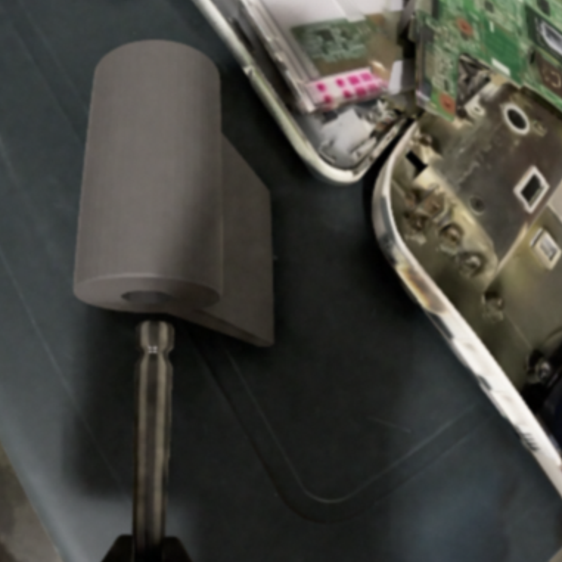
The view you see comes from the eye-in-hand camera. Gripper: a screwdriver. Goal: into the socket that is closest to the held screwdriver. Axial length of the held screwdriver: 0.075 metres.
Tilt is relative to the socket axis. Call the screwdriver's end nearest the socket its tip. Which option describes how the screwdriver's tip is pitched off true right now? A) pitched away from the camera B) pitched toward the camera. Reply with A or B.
B

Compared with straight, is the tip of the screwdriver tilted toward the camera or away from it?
The tip is tilted 2.6° toward the camera.

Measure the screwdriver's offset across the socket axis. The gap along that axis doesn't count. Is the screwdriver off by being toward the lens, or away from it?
Away from the lens, 4.0 mm.

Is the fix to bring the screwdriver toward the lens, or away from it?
Toward the lens, 4.0 mm.
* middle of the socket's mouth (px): x=147, y=297
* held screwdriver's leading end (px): x=154, y=323
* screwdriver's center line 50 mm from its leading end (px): x=148, y=559
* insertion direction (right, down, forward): [0.03, -0.99, 0.16]
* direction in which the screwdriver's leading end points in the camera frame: [0.03, -0.99, 0.12]
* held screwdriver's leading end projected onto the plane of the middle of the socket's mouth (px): x=155, y=302
